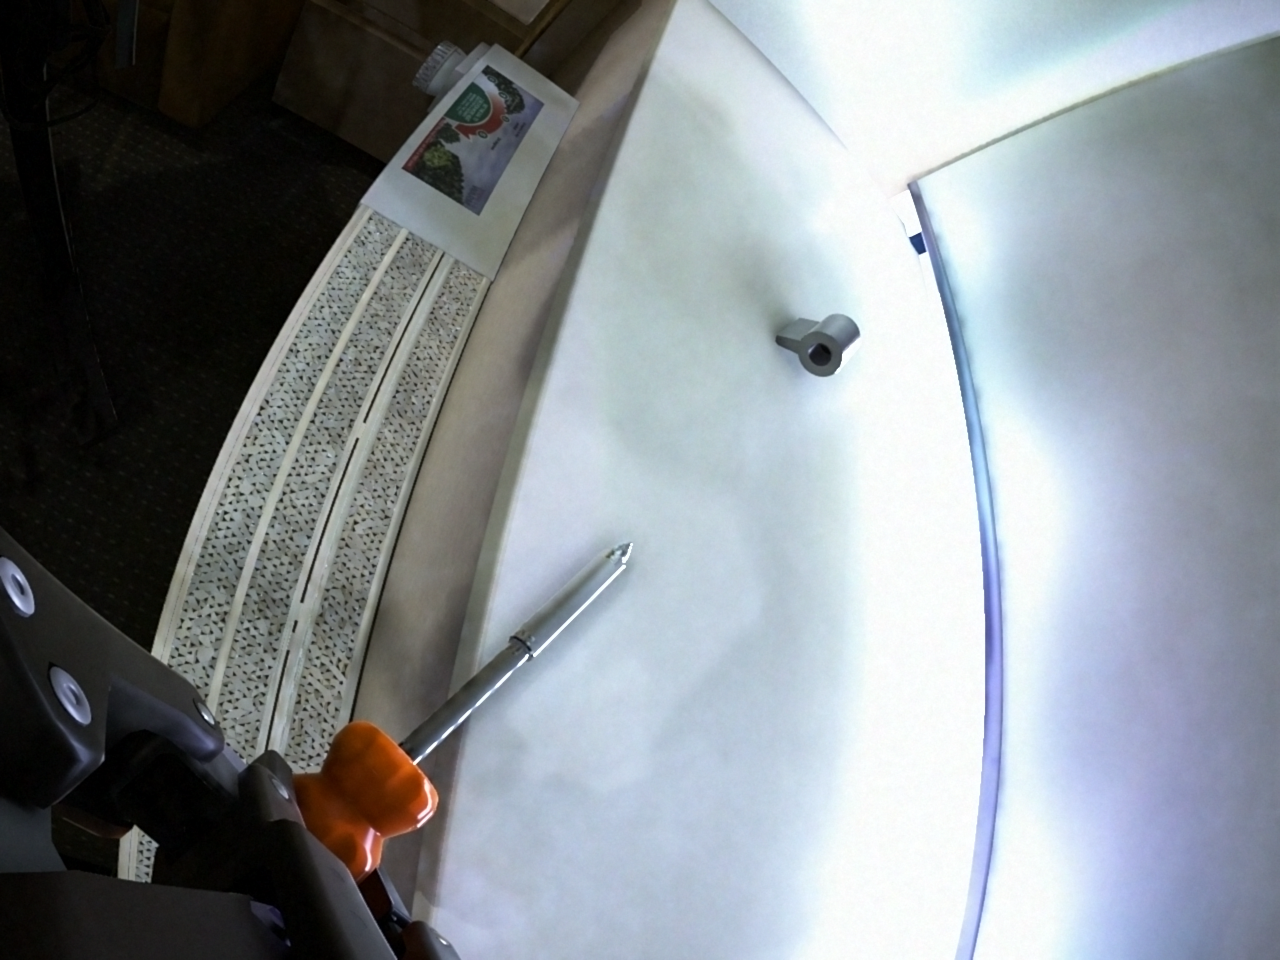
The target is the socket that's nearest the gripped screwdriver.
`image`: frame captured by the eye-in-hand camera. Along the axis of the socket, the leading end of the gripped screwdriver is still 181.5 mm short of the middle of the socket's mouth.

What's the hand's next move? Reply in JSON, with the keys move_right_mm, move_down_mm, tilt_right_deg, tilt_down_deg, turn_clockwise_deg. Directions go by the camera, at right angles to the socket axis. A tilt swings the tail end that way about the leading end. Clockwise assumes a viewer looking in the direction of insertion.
{"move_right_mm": 3.9, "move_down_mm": -6.4, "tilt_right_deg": -3, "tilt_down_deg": 5, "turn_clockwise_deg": 0}
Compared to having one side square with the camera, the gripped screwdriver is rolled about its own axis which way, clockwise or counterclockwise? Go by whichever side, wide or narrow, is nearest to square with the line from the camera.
counterclockwise
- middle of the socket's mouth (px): [819, 354]
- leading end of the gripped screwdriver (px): [630, 542]
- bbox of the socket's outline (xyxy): [808, 343, 831, 366]
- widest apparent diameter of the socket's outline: 24 px
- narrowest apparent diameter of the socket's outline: 21 px
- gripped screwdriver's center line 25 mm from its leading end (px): [588, 584]
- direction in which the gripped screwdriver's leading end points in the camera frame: [0.51, -0.44, 0.74]
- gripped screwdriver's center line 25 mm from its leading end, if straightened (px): [584, 587]
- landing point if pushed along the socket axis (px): [812, 363]
